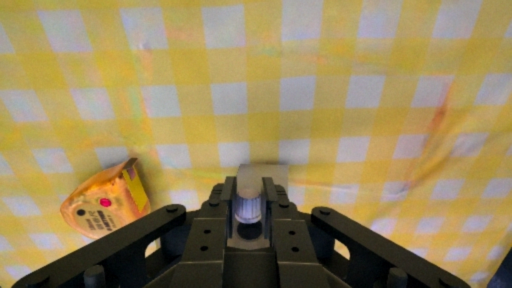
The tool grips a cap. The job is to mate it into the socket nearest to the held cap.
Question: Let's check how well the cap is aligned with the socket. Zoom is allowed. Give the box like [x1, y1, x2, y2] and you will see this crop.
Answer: [200, 170, 300, 270]
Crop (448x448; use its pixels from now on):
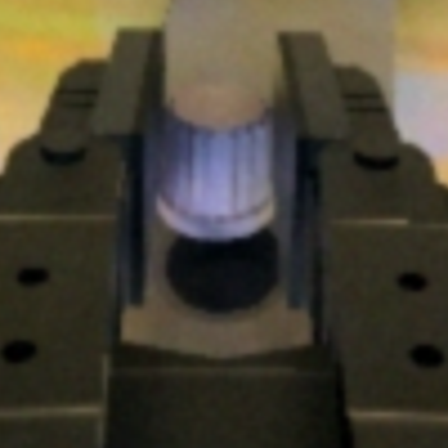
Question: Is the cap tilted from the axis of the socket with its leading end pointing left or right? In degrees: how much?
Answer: 6° left
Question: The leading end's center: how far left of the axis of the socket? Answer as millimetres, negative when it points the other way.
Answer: 0.4
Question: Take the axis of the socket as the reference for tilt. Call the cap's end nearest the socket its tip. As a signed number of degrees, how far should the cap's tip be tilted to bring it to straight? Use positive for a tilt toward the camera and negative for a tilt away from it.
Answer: -13°
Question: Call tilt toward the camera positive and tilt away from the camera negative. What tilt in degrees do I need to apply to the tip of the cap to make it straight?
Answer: -13°
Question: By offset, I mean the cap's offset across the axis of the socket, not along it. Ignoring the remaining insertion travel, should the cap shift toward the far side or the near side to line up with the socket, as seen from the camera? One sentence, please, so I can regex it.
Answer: It should shift toward the near side.
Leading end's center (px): (216, 204)
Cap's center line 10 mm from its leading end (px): (218, 144)
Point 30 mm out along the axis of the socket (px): (210, 109)
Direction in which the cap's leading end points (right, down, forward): [-0.03, 0.96, 0.28]
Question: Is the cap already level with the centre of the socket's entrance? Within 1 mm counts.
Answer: No
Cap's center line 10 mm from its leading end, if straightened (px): (212, 154)
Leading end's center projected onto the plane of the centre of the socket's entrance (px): (220, 248)
